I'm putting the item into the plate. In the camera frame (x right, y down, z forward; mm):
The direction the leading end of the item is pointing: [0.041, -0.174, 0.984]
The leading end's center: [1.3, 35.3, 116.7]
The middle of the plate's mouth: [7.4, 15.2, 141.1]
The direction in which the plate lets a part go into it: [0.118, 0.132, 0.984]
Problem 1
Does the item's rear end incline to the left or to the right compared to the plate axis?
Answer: right
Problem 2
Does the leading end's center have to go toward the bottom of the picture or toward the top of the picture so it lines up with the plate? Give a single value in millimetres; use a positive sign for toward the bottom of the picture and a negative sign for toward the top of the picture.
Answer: -23.2
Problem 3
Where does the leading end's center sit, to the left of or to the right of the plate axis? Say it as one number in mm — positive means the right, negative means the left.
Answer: -3.6
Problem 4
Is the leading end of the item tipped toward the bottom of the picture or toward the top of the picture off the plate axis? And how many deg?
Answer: up, 17.6°
